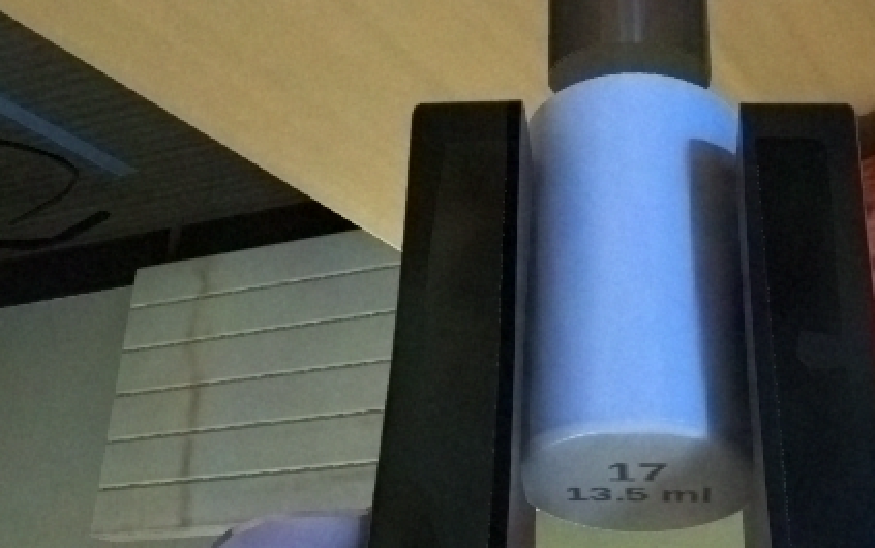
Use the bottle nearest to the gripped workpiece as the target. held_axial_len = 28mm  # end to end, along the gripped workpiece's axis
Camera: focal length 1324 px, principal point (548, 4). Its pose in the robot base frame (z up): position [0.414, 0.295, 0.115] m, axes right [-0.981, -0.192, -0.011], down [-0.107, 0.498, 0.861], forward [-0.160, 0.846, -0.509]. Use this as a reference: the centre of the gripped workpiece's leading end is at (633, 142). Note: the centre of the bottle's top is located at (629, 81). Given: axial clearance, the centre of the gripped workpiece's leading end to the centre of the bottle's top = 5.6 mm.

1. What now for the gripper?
Tilt the gripped workpiece's back end 13 deg away from the camera, pivoting on its leading end. Then guide it straight on.
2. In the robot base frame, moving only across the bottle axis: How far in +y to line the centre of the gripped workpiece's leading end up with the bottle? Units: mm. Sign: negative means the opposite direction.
+0.3
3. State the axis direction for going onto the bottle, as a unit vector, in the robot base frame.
[0.00, 0.00, -1.00]
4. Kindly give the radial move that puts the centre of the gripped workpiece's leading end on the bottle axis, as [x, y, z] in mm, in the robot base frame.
[0.1, 0.3, 0.0]
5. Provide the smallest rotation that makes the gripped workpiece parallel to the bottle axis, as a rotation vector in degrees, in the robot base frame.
[-12, -4, 0]
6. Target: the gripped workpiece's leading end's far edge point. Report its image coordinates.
(634, 205)
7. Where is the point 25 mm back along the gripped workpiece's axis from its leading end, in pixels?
(637, 448)
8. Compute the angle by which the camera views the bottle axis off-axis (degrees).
63 deg
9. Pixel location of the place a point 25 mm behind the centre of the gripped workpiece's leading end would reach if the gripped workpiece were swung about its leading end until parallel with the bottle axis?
(641, 475)
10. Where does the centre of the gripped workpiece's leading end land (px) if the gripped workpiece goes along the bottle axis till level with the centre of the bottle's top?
(632, 79)
